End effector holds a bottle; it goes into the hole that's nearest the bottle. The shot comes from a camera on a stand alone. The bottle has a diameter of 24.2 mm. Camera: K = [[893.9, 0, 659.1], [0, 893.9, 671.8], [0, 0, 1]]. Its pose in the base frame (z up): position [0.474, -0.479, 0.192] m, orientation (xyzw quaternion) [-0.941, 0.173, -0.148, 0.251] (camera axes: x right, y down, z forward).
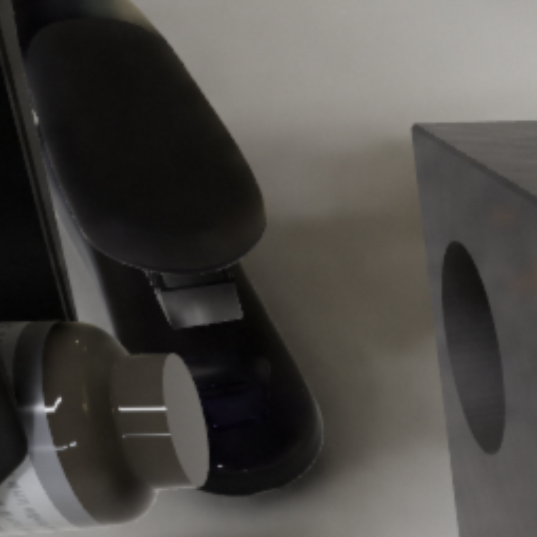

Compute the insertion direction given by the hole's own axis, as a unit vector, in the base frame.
[1.00, 0.00, 0.00]
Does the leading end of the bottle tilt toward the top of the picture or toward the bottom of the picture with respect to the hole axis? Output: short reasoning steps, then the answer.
Leading end at [187, 421]
10 mm back along its center line: [99, 426]
If it were straight, that would be at [96, 433]
The difference has a component of 6.7 px toward the top of the picture
At about 8.92 px/mm, that's 6.7 / 8.92 = 0.8 mm
Its rear end leans asin(0.8 / 10) = 5° that way, so its leading end points toward the bottom of the picture
Answer: down
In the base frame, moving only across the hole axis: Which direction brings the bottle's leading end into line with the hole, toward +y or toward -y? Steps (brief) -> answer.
Move toward the bottom of the picture ≈ -3.7 mm, along [0.00, -0.66, -0.75]
Move further from the camera ≈ -12.6 mm, along [0.00, 0.75, -0.66]
y: -3.7 × -0.66 + -12.6 × 0.75 = -7.0 mm
Answer: -y
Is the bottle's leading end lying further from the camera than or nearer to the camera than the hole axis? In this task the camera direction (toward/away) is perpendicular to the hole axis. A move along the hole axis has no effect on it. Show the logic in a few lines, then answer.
Leading end at [187, 421], hole at [471, 352]
Gap along the axis ≈ 33.7 mm
Pushed straight in, it lands at [454, 385]
Its miss has a component of 22.9 px further from the camera
Scale that way ≈ 1.81 px/mm
Offset = 22.9 / 1.81 = 12.7 mm
Answer: further
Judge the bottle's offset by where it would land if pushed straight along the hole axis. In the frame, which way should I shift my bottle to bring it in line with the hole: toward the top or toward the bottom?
top
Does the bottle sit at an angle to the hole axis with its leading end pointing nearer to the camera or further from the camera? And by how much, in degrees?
13° nearer
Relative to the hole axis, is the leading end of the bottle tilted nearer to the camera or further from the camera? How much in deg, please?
13° nearer
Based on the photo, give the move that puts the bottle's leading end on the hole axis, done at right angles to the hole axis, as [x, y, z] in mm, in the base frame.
[0.0, -7.0, 11.1]
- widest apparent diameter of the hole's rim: 218 px
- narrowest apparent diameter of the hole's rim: 51 px
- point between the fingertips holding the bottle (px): [36, 440]
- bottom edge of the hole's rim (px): [490, 455]
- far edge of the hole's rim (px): [449, 357]
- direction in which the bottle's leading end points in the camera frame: [0.98, -0.11, 0.19]
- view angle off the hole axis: 76°
